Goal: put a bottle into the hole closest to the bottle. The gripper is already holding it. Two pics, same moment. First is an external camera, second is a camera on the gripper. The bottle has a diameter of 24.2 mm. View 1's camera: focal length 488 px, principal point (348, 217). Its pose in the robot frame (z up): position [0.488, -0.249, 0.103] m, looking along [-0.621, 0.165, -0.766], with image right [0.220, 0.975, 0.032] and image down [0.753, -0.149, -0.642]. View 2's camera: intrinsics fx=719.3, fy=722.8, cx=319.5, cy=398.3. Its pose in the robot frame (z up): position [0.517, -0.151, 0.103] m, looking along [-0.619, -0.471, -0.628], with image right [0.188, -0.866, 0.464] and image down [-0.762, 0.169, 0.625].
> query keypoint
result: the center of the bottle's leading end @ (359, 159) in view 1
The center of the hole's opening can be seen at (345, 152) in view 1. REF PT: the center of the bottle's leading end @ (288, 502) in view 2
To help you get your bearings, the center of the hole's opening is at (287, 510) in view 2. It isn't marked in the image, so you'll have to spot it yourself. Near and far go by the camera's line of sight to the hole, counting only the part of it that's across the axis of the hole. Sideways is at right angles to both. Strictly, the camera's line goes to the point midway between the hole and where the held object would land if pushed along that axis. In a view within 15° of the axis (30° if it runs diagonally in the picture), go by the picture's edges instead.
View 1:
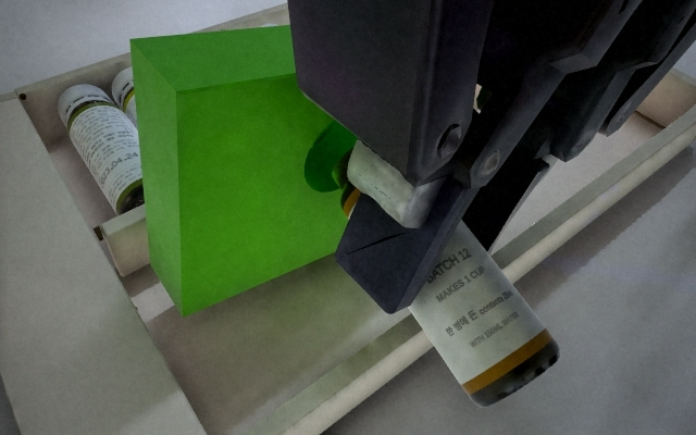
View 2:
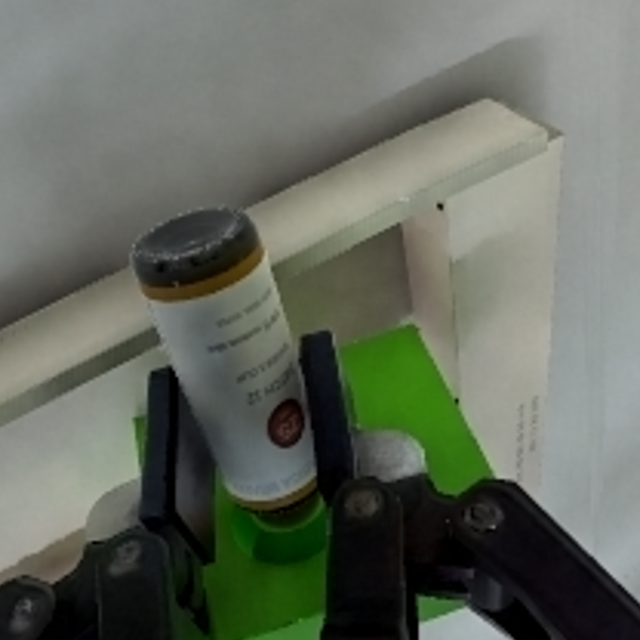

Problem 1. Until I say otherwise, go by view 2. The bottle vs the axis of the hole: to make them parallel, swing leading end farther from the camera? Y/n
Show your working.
If it were straight, the bottle would be seen about 34° from end-on
It's seen about 47° from end-on
Its rear end leans 47 - 34 = 13° farther from the camera, so its leading end points closer to the camera
Final answer: yes
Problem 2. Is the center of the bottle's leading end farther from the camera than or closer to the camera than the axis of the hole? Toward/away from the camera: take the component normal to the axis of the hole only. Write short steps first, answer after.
View 2: leading end at (288, 502), hole at (287, 510)
View 1: leading end at (359, 159), hole at (345, 152)
Let g be the gap along the axis, d the offset away from view 2's camera, and s the offset to the right in view 2
s ≈ 0.9 mm
In view 2 it looks 1.6 mm out along the axis: 0.55 g + 0.84 d = 1.6
In view 1 it looks 4.4 mm out along the axis: 0.82 g + 0.44 d - 0.37 s = 4.4
Solving: g = 7.3 mm, d = -2.9 mm
Final answer: closer
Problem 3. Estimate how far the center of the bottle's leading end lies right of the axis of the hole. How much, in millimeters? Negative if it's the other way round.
+0.9
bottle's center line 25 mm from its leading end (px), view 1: (410, 229)
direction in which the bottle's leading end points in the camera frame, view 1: [-0.53, -0.78, 0.34]
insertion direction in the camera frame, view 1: [-0.61, -0.62, 0.49]
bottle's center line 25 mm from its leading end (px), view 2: (259, 422)
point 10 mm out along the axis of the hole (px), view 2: (278, 489)
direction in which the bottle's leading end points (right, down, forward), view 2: [0.23, 0.78, 0.59]
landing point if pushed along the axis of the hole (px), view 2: (295, 518)
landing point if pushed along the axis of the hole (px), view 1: (343, 145)
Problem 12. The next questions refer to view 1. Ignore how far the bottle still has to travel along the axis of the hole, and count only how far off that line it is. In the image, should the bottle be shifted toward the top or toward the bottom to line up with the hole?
Toward the bottom
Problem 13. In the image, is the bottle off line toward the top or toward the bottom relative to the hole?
Toward the top
